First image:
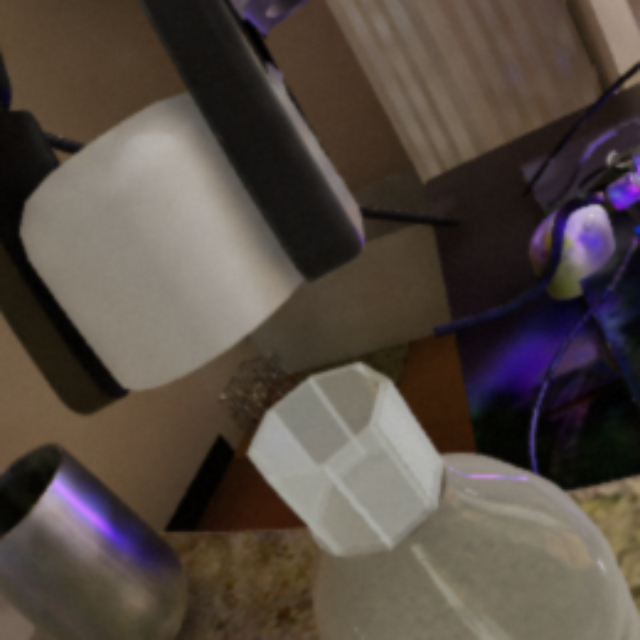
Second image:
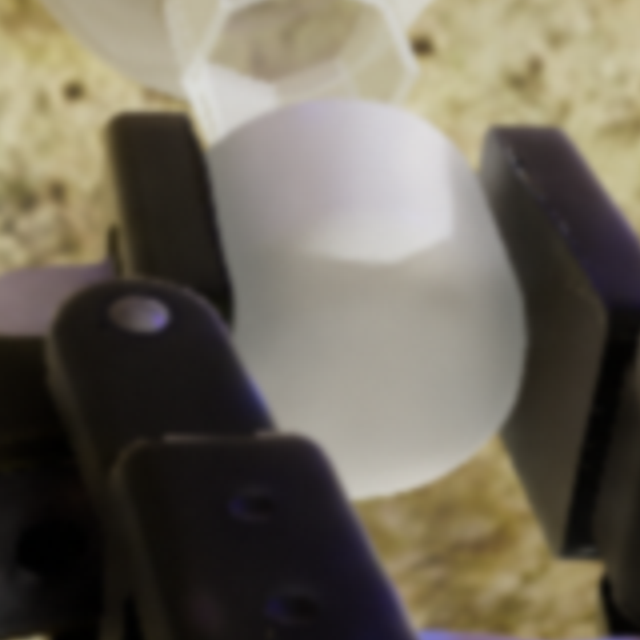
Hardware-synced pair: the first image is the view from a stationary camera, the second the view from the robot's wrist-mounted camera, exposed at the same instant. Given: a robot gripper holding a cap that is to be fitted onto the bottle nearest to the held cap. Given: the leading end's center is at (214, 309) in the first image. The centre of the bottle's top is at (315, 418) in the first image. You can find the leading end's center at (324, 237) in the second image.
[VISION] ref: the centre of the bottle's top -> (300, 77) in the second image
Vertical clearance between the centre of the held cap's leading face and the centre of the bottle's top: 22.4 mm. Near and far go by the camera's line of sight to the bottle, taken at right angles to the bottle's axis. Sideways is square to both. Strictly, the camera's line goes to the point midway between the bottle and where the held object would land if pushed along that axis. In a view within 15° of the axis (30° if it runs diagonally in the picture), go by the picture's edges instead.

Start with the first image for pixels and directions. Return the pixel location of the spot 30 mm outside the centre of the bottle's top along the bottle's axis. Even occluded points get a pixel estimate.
(191, 240)
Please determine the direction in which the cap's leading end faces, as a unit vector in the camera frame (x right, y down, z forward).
[0.47, 0.81, 0.34]
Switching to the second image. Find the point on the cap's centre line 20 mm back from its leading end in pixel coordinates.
(360, 366)
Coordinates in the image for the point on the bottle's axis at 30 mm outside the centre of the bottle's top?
(353, 239)
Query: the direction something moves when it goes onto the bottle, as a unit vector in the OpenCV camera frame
[0.00, -0.53, 0.85]
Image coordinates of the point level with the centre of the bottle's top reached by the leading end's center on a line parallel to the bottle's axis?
(288, 119)
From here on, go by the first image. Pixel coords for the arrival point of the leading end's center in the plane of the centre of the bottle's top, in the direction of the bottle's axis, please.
(312, 440)
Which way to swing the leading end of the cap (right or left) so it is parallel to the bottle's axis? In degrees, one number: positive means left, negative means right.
+1
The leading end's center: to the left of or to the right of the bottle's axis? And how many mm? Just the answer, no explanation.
Left, 2.3 mm
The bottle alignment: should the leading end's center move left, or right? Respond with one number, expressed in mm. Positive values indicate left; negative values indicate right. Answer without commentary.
-2.3
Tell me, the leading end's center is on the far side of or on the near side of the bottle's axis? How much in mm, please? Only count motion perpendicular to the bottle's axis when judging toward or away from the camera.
Near side, 4.1 mm
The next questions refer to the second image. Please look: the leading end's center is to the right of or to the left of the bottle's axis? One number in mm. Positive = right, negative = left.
-2.4
